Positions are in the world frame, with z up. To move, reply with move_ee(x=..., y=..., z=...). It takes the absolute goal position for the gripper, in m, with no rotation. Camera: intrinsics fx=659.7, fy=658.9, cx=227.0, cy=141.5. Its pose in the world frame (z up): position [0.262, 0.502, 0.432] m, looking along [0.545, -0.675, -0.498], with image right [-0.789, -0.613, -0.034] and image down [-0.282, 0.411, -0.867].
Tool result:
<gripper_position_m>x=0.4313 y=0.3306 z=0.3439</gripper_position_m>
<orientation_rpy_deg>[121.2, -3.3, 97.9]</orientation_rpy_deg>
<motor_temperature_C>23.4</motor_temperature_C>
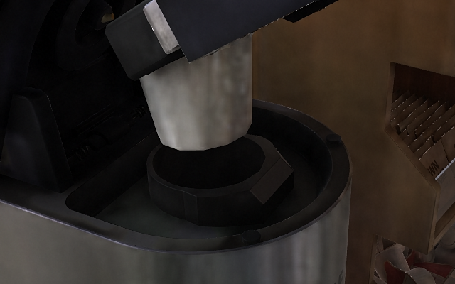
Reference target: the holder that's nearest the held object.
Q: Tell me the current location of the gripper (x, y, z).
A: x=0.4313 y=0.3306 z=0.3439
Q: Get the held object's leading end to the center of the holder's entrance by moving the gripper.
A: move_ee(x=0.4305, y=0.3301, z=0.3306)
